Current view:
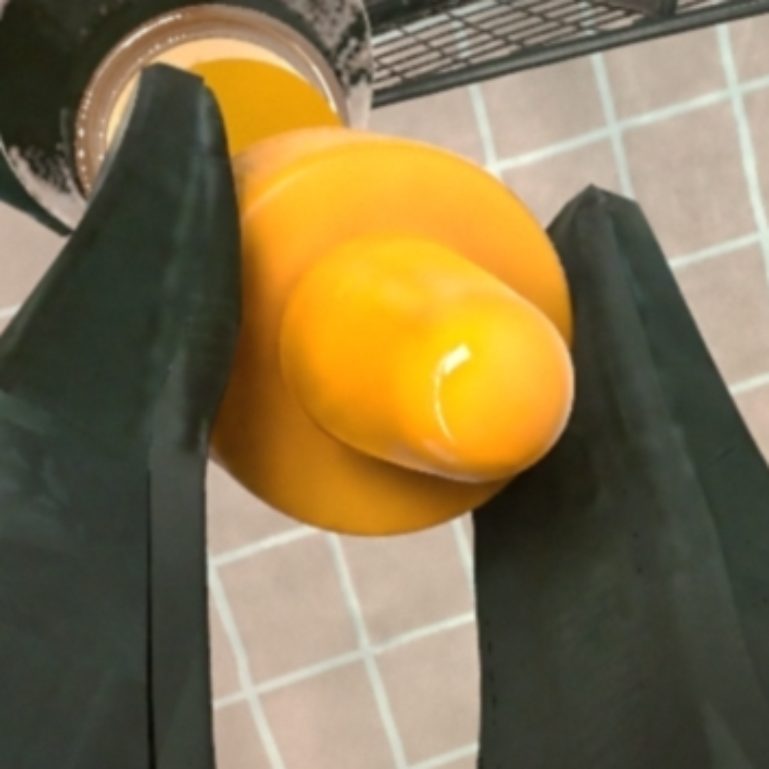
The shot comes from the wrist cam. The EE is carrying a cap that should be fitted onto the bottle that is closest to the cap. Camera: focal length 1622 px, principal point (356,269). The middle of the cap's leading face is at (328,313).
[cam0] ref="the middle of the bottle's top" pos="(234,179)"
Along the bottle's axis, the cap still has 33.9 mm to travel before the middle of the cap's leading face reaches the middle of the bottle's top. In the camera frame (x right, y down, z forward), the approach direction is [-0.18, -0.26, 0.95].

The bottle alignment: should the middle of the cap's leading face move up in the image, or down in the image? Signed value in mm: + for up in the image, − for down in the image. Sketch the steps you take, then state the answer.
Leading end at (328,313), bottle at (234,179)
Gap along the axis ≈ 33.9 mm
Pushed straight on, it lands at (276,220)
Its miss has a component of 42.3 px down in the image
Scale that way ≈ 9.33 px/mm
Offset = 42.3 / 9.33 = 4.5 mm
Answer: 4.5
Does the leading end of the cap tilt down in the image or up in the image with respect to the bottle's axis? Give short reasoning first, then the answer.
Leading end at (328,313)
30 mm back along its center line: (424,361)
If it were straight, that would be at (401,442)
The difference has a component of 75.8 px up in the image
At about 13.93 px/mm, that's 75.8 / 13.93 = 5.4 mm
Its rear end leans asin(5.4 / 30) = 10° that way, so its leading end points down in the image
Answer: Down
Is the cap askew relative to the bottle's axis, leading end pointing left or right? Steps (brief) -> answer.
Leading end at (328,313)
30 mm back along its center line: (424,361)
If it were straight, that would be at (401,442)
The difference has a component of 24.3 px right
At about 14.5 px/mm, that's 24.3 / 14.5 = 1.7 mm
Its rear end leans asin(1.7 / 30) = 3° that way, so its leading end points left
Answer: Left
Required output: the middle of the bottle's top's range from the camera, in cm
16.9 cm
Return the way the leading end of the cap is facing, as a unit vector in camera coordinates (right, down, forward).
[-0.23, -0.08, 0.97]
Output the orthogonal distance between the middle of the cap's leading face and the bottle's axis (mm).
6.2 mm
